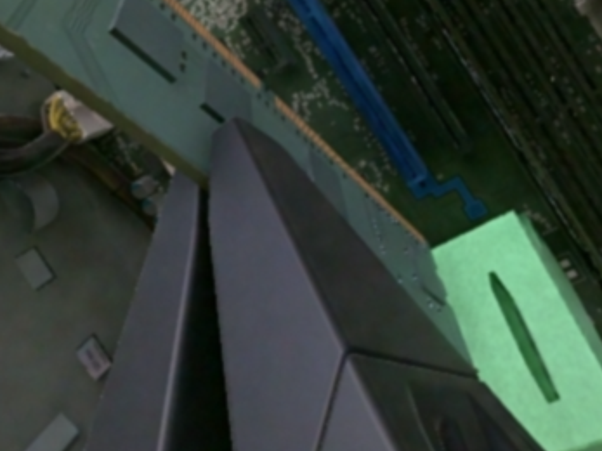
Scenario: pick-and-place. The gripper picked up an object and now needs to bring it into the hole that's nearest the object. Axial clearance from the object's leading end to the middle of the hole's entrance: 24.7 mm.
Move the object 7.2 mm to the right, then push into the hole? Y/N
Yes. It's already straight, so go ahead.
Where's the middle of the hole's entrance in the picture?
[519, 330]
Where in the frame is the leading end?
[448, 301]
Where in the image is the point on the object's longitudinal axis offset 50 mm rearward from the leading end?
[314, 187]
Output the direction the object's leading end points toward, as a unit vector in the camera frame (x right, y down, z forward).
[0.61, 0.57, 0.55]
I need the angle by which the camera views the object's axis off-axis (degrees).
31°
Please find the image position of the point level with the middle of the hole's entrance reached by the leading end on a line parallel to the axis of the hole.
[490, 337]
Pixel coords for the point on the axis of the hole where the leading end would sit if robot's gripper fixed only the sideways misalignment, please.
[480, 291]
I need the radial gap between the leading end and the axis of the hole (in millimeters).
7.2 mm
